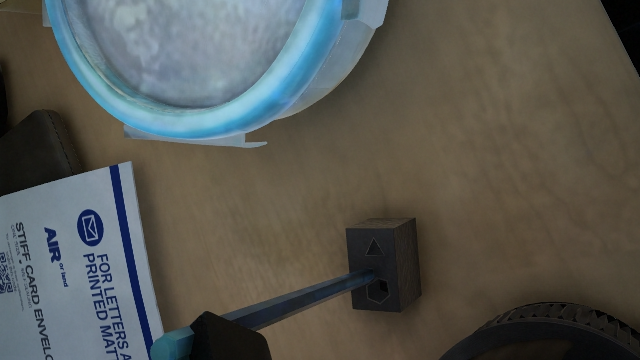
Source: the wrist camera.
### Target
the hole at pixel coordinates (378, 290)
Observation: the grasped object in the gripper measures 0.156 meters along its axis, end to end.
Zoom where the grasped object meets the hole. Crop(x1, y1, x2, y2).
crop(330, 210, 430, 310)
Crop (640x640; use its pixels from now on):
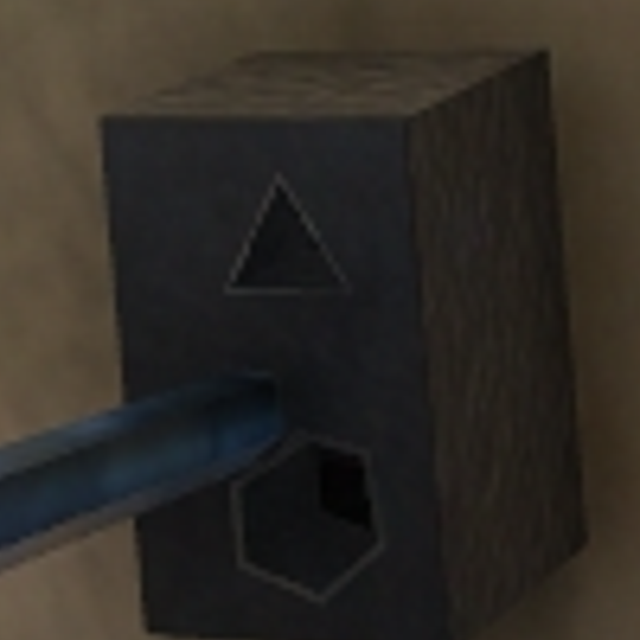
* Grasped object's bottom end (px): x=245, y=417
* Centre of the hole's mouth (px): x=308, y=517
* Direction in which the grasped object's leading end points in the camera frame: [0.37, 0.04, 0.93]
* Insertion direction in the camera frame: [0.48, -0.12, 0.87]
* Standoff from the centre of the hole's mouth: 0.0010 m
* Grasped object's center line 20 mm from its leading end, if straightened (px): x=121, y=492
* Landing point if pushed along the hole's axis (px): x=250, y=413

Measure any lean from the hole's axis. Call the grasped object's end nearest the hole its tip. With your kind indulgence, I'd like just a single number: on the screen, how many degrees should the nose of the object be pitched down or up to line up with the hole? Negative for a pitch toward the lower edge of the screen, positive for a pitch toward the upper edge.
+9°

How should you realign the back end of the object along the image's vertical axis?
Tilt it down

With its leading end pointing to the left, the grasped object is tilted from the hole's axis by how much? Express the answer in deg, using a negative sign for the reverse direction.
7

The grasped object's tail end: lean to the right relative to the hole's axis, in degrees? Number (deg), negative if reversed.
7

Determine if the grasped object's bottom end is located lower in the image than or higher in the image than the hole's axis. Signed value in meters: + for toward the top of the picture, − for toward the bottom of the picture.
0.0070
